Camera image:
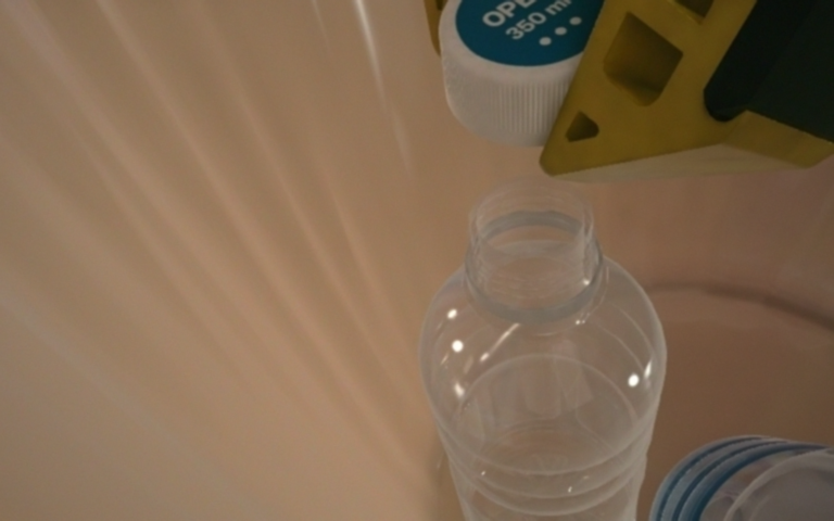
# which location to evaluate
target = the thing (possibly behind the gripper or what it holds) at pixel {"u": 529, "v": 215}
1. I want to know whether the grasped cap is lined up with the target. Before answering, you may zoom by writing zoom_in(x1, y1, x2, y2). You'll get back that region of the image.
zoom_in(280, 0, 750, 470)
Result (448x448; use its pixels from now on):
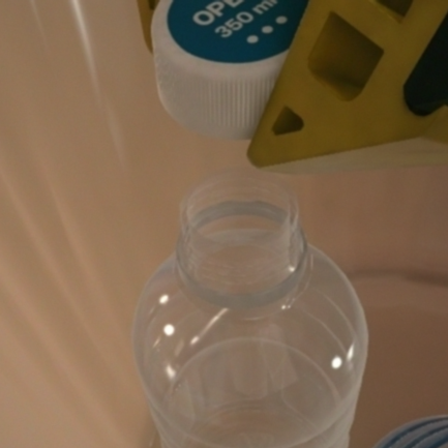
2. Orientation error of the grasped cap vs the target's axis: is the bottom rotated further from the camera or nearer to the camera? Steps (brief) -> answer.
If it were straight, the grasped cap would be seen about 55° from end-on
It's seen about 47° from end-on
Its top leans 55 - 47 = 8° nearer to the camera, so its bottom points further from the camera
Final answer: further
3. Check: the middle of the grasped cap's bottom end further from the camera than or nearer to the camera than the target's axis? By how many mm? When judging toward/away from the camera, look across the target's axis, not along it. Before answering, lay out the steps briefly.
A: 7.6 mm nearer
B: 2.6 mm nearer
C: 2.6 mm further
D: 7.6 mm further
Bottom at (239, 78), target at (237, 205)
Gap along the axis ≈ 30.8 mm
Pushed straight on, it lands at (245, 196)
Its miss has a component of 8.4 px further from the camera
Scale that way ≈ 3.24 px/mm
Offset = 8.4 / 3.24 = 2.6 mm
Final answer: C
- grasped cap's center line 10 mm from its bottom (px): (239, 35)
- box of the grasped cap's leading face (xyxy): [158, 24, 324, 141]
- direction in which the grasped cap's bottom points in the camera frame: [0.14, 0.53, 0.83]
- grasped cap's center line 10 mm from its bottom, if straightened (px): (237, 30)
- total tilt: 9 degrees
